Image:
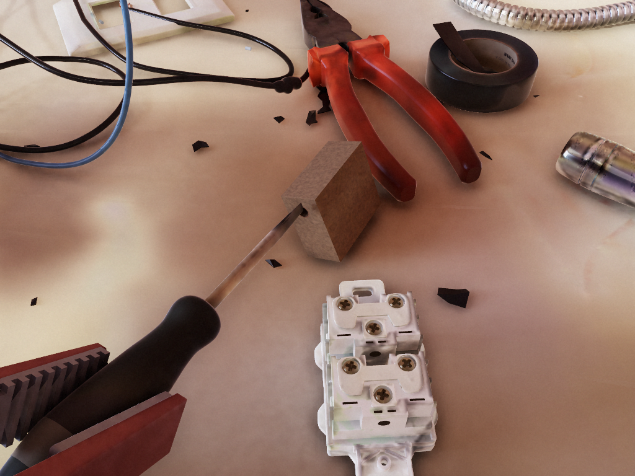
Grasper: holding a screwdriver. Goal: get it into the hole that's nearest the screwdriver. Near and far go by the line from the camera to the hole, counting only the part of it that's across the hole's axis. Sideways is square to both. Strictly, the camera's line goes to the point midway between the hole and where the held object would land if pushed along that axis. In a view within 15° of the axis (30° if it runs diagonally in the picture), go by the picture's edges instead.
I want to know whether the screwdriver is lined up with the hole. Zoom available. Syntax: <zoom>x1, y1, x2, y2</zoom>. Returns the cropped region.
<zoom>240, 150, 350, 260</zoom>
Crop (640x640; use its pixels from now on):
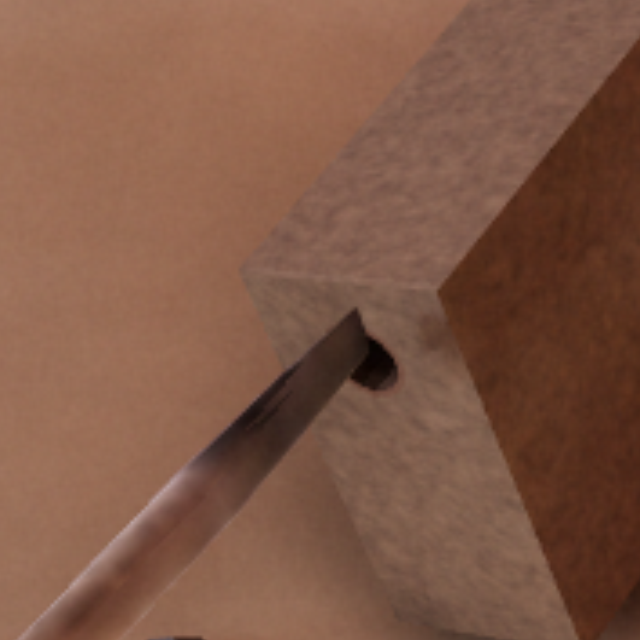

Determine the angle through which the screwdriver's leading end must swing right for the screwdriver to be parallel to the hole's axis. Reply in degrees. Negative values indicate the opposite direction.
-3

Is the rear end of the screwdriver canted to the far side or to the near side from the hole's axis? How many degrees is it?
near side, 4 degrees

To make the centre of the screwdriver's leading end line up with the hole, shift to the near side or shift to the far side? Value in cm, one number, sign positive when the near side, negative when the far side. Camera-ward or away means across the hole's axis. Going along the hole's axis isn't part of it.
-0.7

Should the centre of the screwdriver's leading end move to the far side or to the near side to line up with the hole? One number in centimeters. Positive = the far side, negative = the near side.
0.7

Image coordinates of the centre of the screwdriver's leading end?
[361, 330]

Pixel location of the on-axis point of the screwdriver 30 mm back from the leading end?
[119, 588]

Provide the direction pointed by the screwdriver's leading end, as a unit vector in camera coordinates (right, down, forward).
[0.51, -0.60, 0.62]

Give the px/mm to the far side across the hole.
7.9

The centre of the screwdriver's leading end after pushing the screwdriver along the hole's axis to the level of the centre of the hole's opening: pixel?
[382, 305]

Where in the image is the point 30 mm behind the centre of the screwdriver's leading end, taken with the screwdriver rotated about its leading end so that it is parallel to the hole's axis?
[128, 617]
